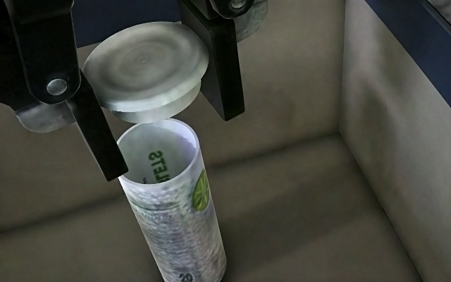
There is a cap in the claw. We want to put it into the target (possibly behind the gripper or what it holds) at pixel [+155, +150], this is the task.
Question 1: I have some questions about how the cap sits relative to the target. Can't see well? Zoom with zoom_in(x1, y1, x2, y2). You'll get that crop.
zoom_in(50, 0, 300, 250)
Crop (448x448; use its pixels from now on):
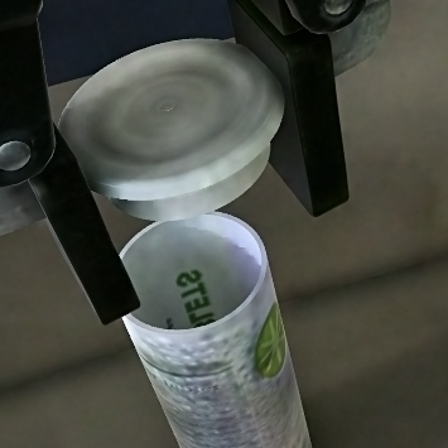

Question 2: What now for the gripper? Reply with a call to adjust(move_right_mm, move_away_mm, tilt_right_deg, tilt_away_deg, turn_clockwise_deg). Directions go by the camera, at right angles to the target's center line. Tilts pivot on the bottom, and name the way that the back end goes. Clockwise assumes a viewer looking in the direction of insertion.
adjust(-5.3, 7.9, 2, -4, 0)
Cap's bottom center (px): (185, 159)
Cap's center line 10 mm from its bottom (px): (168, 110)
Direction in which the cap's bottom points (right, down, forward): [0.17, 0.68, 0.72]
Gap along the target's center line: 34.5 mm
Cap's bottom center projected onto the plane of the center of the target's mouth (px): (225, 291)
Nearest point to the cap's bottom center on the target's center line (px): (144, 137)
